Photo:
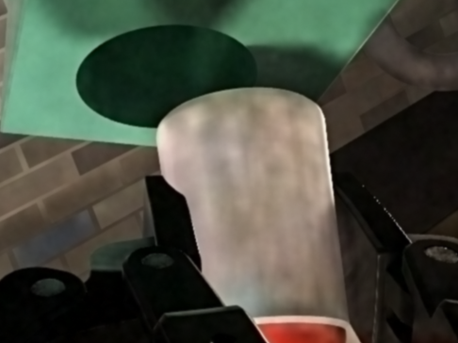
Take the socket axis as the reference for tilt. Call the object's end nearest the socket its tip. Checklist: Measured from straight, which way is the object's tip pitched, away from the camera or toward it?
The tip is pitched 7° toward the camera.
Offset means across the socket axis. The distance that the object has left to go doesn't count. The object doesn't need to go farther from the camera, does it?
No, it doesn't.
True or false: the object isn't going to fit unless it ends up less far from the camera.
True
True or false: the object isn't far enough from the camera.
False
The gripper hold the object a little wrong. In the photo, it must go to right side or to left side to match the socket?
Left side
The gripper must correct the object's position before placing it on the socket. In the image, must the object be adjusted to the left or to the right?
To the left
